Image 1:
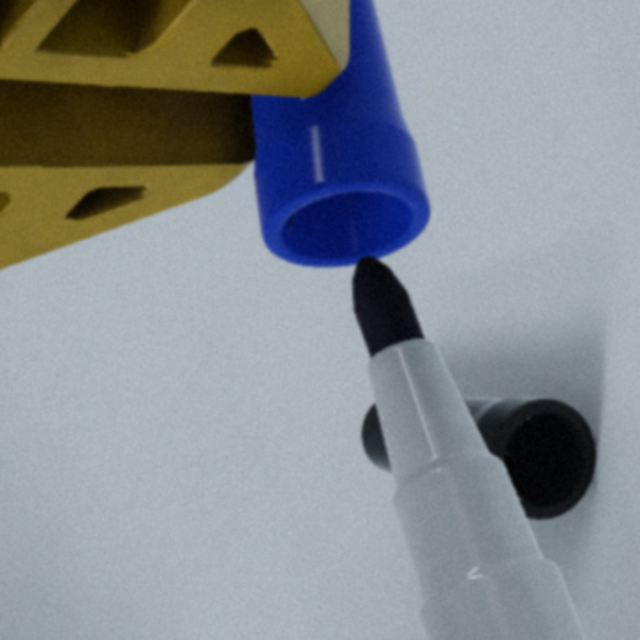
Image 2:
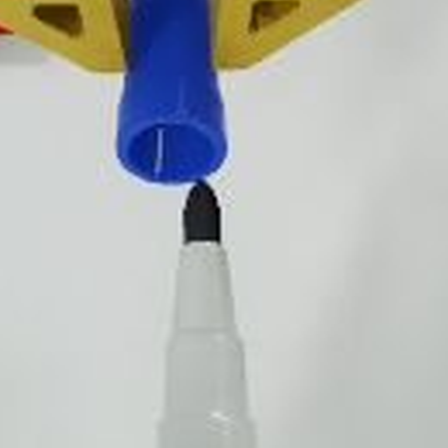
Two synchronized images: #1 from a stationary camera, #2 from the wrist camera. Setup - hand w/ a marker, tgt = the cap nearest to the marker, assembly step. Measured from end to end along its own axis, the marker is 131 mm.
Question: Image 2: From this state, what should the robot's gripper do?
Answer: Swing the marker's rear end 12° toward the viewer, pivoting on its leading end. Move the marker 0.4 cm to the left. Then slide it straight in.
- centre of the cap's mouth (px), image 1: (347, 226)
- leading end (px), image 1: (364, 258)
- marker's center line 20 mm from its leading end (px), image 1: (448, 483)
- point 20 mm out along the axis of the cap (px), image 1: (387, 446)
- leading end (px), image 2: (201, 180)
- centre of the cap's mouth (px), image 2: (171, 153)
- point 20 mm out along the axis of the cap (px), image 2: (172, 297)
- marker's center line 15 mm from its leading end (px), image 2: (203, 302)
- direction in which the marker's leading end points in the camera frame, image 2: [-0.02, -0.98, 0.19]
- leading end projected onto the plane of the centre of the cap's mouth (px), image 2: (200, 144)
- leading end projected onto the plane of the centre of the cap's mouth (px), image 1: (354, 202)
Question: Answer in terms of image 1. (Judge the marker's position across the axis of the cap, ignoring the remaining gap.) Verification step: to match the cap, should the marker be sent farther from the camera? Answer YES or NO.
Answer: YES
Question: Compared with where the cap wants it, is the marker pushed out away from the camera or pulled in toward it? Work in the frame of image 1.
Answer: Pulled in
